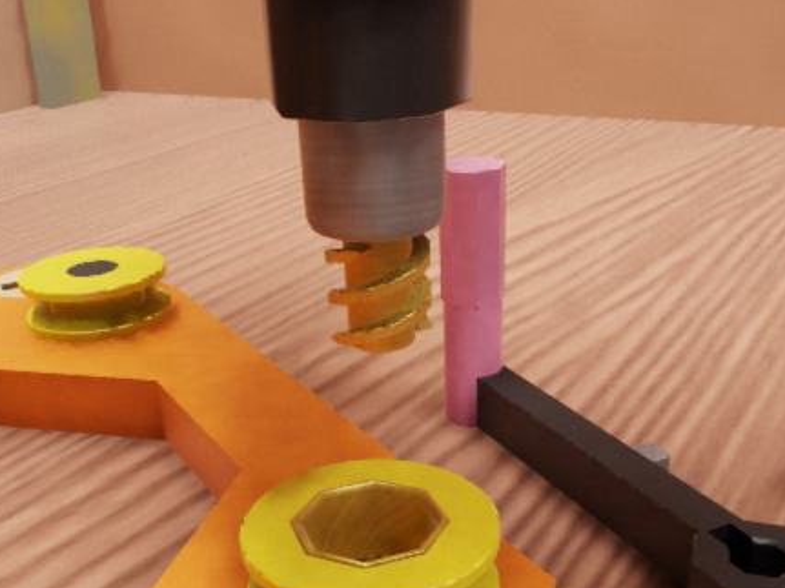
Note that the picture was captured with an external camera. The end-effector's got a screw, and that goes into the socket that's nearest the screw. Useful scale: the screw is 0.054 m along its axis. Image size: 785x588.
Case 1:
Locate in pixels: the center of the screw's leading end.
(382, 340)
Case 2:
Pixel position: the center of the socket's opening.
(369, 518)
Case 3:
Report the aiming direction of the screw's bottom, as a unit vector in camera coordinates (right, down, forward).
[0.05, 0.88, 0.47]
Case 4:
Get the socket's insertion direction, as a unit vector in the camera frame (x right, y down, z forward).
[0.05, 0.89, 0.46]
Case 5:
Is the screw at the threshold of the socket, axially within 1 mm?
No
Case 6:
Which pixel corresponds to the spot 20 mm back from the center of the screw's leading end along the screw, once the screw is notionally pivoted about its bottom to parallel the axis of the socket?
(374, 174)
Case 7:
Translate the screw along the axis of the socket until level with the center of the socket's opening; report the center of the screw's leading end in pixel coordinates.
(390, 511)
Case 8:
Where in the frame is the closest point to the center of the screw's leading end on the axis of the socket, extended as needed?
(358, 346)
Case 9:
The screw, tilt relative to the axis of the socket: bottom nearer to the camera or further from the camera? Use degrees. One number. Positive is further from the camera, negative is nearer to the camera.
+0.6
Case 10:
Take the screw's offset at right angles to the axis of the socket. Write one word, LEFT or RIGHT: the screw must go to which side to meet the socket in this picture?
LEFT
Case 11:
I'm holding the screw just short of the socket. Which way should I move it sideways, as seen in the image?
Left.
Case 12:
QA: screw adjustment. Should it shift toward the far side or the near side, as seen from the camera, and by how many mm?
Near side, 1 mm
